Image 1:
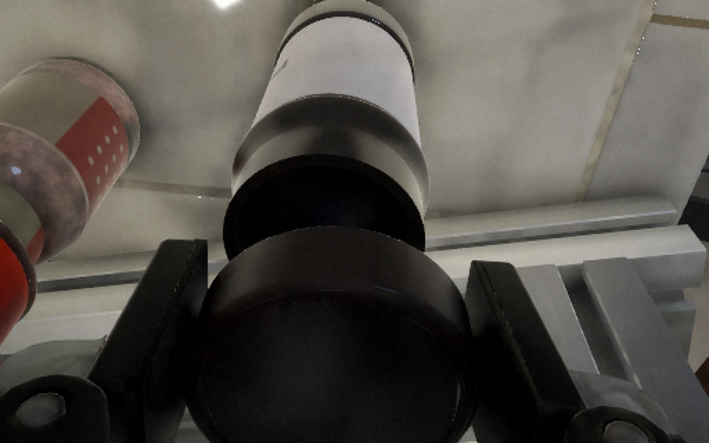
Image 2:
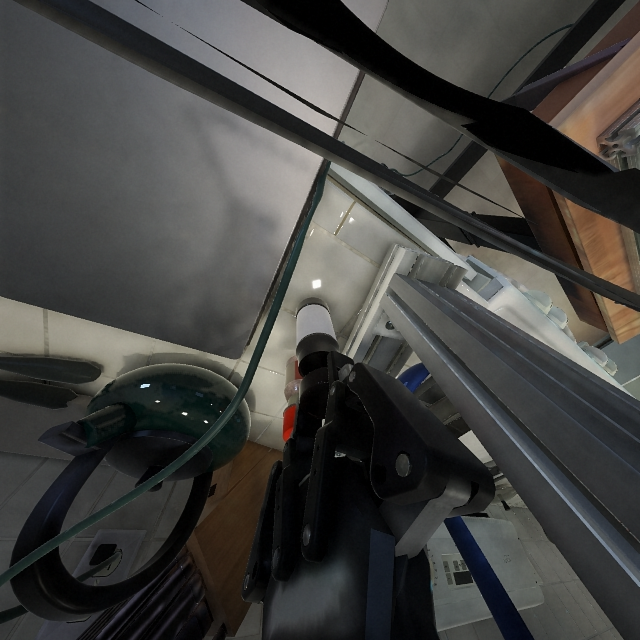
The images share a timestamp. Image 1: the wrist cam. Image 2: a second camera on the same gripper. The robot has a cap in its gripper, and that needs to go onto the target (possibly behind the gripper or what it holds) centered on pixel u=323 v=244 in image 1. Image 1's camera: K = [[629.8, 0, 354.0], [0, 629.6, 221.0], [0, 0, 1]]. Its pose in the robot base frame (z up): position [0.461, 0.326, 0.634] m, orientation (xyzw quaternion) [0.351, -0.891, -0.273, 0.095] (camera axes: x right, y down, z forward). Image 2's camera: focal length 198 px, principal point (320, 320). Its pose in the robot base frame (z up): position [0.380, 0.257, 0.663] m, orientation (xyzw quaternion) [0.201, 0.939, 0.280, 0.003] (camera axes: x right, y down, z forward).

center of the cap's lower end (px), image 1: (334, 336)
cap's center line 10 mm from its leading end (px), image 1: (332, 381)
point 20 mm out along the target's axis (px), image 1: (316, 312)
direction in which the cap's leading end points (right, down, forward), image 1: [0.01, -0.54, 0.84]
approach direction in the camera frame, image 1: [0.02, -0.55, 0.83]
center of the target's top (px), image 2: (320, 367)
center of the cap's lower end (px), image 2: (327, 386)
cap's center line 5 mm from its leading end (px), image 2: (327, 392)
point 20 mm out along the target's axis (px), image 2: (322, 385)
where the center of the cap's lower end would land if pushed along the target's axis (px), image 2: (323, 365)
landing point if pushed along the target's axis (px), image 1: (340, 252)

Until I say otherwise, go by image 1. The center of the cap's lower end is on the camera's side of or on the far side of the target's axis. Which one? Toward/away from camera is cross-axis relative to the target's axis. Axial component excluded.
far side

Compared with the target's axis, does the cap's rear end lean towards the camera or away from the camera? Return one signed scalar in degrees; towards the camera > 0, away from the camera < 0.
0.9

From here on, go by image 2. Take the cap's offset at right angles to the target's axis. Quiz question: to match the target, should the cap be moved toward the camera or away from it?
Away from it

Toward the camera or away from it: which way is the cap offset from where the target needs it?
Toward
